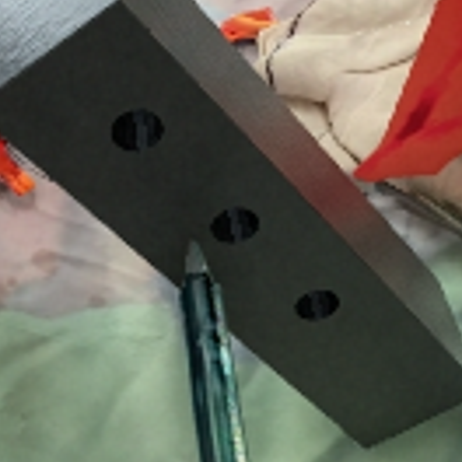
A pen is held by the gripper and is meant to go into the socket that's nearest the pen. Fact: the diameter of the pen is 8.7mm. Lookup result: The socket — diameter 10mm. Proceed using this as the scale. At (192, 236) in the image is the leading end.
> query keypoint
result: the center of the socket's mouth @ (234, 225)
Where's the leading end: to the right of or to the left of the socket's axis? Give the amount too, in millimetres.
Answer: left, 9.1 mm

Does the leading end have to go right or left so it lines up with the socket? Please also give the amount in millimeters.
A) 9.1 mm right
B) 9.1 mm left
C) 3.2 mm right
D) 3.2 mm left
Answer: A

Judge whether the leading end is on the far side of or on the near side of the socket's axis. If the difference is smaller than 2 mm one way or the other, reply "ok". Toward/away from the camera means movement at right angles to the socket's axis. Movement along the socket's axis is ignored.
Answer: ok

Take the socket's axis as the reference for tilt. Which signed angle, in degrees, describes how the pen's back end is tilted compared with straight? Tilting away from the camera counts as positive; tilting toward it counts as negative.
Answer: +6.4°

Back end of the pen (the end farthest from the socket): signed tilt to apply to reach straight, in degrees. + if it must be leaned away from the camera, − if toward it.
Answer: -6.4°

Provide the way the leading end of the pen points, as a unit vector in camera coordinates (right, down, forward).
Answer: [-0.07, -0.76, 0.64]

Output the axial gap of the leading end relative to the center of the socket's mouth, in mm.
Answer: 0.1 mm

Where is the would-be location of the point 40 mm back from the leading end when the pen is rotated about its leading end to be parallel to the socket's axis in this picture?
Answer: (221, 387)

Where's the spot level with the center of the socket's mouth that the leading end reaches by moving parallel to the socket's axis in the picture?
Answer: (192, 236)
